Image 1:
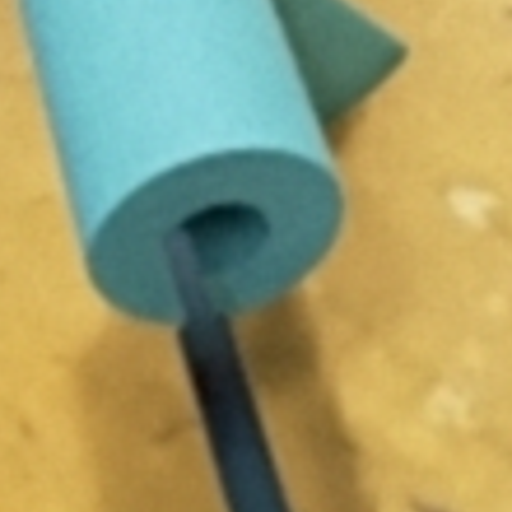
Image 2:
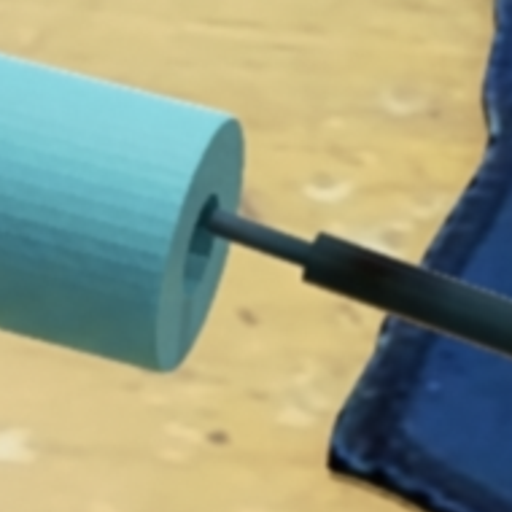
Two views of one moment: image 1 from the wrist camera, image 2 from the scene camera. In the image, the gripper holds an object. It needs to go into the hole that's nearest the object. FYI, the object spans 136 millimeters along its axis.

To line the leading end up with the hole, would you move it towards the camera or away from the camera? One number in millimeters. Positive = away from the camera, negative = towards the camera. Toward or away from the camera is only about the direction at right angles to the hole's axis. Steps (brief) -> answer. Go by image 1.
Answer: Image 1: leading end at (174, 237), hole at (217, 239)
Image 2: leading end at (212, 220), hole at (200, 245)
Let g be the gap along the axis, d the offset away from image 1's camera, and s the offset to the right in image 1
s ≈ -3.5 mm
In image 1 it looks -1.3 mm out along the axis: 0.8 g + 0.61 d + 0.01 s = -1.3
In image 2 it looks -2.3 mm across the axis (down is positive): 0.91 d - 0.41 s = -2.3
Solving: g = 1.5 mm, d = -4.1 mm
Final answer: 4.1

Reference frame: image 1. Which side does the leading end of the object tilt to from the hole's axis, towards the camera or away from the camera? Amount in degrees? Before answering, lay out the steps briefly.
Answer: Leading end at (174, 237)
20 mm back along its center line: (242, 445)
If it were straight, that would be at (234, 435)
The difference has a component of 13.2 px away from the camera
At about 7.15 px/mm, that's 13.2 / 7.15 = 1.8 mm
Its back end leans asin(1.8 / 20) = 5° that way, so its leading end points towards the camera
Final answer: Towards, 5 degrees

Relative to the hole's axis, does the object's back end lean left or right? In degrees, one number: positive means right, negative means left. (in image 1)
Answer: 1

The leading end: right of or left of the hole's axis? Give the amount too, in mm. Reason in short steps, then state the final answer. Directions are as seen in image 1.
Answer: Leading end at (174, 237), hole at (217, 239)
Gap along the axis ≈ 1.5 mm
Pushed straight in, it lands at (170, 223)
Its miss has a component of 40.5 px left
Scale that way ≈ 11.67 px/mm
Offset = 40.5 / 11.67 = 3.5 mm
Final answer: Left, 3.5 mm
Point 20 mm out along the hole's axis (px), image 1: (279, 433)
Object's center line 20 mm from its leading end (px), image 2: (429, 297)
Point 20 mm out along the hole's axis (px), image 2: (419, 303)
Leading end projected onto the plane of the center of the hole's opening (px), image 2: (195, 216)

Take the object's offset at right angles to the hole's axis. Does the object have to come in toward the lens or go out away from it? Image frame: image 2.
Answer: out

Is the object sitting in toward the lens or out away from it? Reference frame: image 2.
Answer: in
